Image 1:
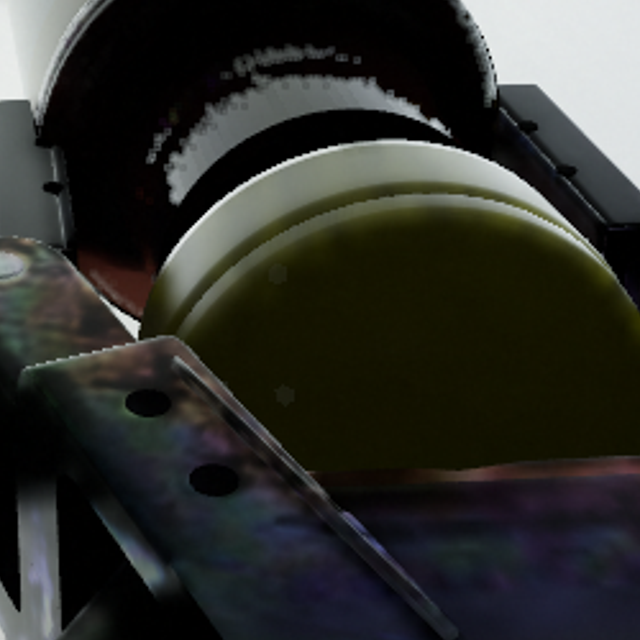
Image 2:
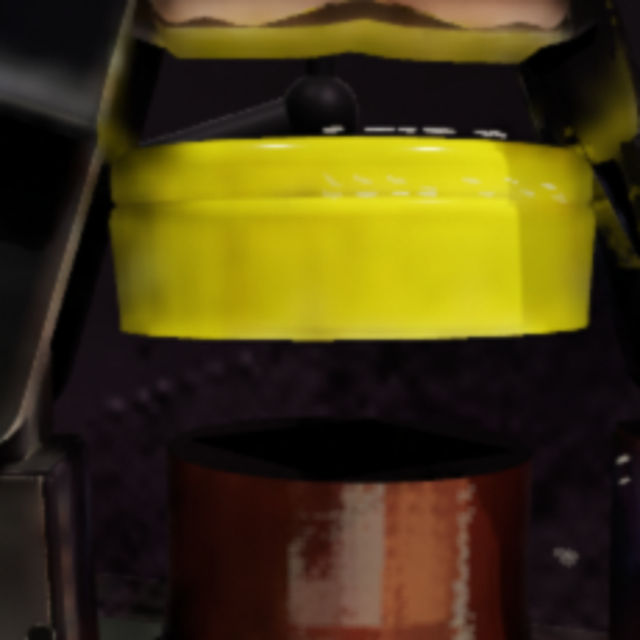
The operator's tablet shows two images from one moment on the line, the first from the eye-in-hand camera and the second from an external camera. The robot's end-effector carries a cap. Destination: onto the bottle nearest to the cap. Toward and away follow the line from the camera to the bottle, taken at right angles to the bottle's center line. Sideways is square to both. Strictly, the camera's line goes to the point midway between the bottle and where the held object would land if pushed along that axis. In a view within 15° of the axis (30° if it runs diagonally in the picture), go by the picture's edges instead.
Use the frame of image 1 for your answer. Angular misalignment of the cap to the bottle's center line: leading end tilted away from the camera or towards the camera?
away
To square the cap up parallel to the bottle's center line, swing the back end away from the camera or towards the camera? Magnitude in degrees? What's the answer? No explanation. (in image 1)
away, 3°
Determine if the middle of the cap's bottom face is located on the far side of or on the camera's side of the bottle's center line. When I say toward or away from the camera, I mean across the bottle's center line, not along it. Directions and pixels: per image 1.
far side
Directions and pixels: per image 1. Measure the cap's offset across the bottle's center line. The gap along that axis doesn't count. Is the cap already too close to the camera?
No
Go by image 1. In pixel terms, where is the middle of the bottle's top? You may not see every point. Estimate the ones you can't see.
(330, 268)
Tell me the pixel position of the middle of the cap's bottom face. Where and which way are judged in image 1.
(364, 351)
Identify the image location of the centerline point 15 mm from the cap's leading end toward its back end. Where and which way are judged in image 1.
(414, 455)
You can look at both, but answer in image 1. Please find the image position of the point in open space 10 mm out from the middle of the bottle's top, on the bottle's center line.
(361, 328)
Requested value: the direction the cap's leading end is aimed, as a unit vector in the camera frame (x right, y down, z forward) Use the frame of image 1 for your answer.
[-0.06, -0.39, 0.92]
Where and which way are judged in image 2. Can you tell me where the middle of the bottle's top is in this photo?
(351, 445)
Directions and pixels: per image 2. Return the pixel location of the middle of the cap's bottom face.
(357, 325)
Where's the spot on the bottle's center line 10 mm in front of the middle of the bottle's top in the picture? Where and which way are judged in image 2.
(353, 332)
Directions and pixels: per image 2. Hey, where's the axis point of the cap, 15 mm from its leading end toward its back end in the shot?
(353, 145)
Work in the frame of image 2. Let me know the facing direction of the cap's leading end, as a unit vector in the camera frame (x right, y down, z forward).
[0.01, 0.98, 0.18]
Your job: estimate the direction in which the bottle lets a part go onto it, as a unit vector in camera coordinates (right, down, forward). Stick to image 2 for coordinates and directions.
[-0.03, 0.98, 0.22]
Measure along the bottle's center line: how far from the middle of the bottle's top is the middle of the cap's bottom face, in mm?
10.8 mm
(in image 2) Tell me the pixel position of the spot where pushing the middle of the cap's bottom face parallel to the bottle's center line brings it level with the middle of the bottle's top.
(355, 449)
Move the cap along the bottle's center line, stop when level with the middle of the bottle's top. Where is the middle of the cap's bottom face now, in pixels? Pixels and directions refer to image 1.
(331, 285)
